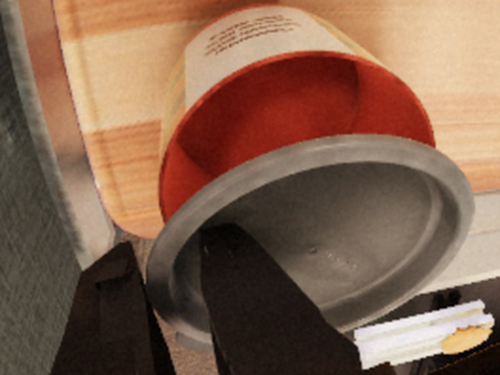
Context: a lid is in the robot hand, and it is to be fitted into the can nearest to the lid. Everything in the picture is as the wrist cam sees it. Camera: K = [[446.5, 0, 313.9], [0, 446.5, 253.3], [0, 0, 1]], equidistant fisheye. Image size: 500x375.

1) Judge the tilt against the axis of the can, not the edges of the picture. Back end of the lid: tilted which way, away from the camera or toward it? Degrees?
Away from the camera, 13°
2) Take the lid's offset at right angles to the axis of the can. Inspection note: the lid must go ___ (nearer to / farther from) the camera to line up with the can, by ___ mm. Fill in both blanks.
Nearer to, 4 mm
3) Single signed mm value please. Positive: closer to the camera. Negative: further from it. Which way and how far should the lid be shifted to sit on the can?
4
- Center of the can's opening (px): [305, 192]
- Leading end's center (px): [311, 246]
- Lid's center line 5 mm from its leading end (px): [318, 266]
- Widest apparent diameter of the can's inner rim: 276 px
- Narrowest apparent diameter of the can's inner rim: 225 px
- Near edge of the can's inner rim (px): [255, 67]
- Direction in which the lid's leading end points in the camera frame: [-0.27, -0.80, 0.54]
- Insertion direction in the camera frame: [-0.26, -0.65, 0.71]
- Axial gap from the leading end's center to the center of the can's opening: 13 mm
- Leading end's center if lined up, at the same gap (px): [321, 228]
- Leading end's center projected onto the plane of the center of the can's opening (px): [296, 209]
